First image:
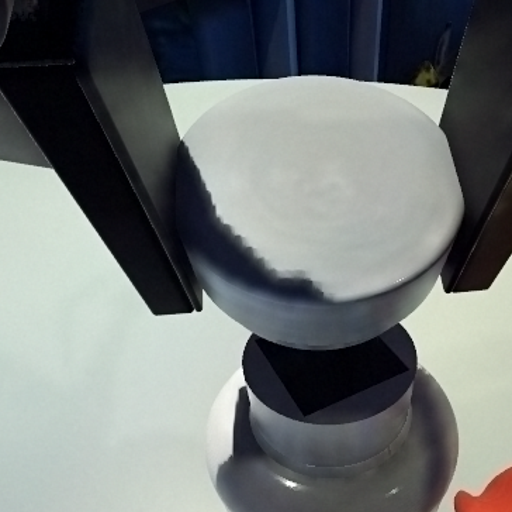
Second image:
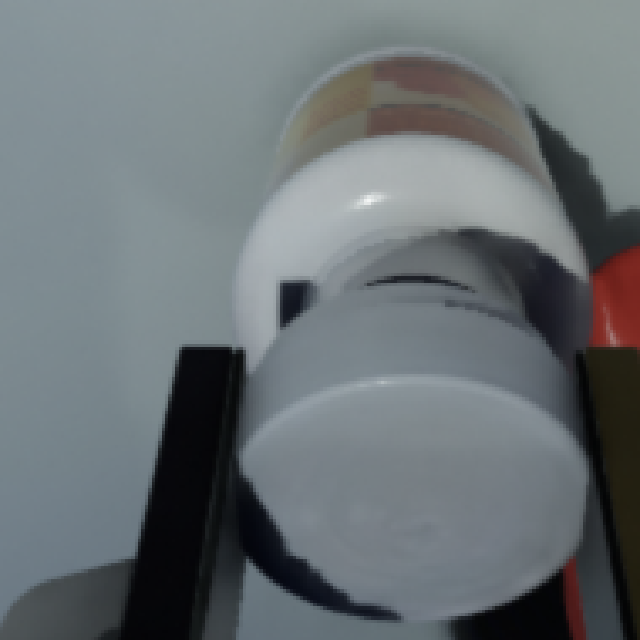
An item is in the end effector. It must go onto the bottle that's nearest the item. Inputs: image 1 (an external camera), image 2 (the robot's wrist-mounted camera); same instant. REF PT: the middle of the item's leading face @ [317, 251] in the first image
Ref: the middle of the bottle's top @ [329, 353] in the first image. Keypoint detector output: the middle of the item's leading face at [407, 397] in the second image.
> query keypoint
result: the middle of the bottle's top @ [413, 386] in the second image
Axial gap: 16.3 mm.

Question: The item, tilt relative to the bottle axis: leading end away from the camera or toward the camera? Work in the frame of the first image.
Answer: Away

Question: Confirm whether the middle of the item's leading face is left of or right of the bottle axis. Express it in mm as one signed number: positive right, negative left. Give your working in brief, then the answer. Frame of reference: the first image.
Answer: Leading end at [317, 251], bottle at [329, 353]
Gap along the axis ≈ 16.3 mm
Pushed straight on, it lands at [320, 326]
Its miss has a component of 8.2 px left
Scale that way ≈ 5.32 px/mm
Offset = 8.2 / 5.32 = 1.5 mm
Answer: -1.5

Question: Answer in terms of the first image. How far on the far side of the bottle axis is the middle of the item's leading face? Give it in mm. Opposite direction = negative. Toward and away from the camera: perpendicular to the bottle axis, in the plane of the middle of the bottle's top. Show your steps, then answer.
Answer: The first image: leading end at [317, 251], bottle at [329, 353]
The second image: leading end at [407, 397], bottle at [413, 386]
Let g be the gap along the axis, d the offset away from the first image's camera, and s the offset to the right in the first image
s ≈ -1.5 mm
In the first image it looks 16.8 mm out along the axis: 0.7 g + 0.71 d + 0.01 s = 16.8
In the second image it looks 1.2 mm out along the axis: 0.48 g - 0.87 d + 0.09 s = 1.2
Solving: g = 16.4 mm, d = 7.5 mm
Answer: 7.5

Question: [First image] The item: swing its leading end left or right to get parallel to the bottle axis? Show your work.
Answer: Leading end at [317, 251]
10 mm back along its center line: [318, 205]
If it were straight, that would be at [314, 191]
The difference has a component of 2.8 px right
At about 6.85 px/mm, that's 2.8 / 6.85 = 0.4 mm
Its tail end leans asin(0.4 / 10) = 2° that way, so its leading end points left
Answer: Right

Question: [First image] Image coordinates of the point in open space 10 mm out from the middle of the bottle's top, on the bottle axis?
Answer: [328, 310]

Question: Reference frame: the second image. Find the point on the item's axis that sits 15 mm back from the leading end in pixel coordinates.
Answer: [411, 507]

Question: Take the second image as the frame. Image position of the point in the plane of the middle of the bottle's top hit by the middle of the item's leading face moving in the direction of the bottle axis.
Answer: [406, 333]

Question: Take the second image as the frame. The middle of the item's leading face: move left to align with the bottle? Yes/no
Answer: No

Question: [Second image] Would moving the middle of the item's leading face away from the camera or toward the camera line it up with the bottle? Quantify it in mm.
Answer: Away, 7.6 mm

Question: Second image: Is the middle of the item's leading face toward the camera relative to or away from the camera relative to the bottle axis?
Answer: Toward
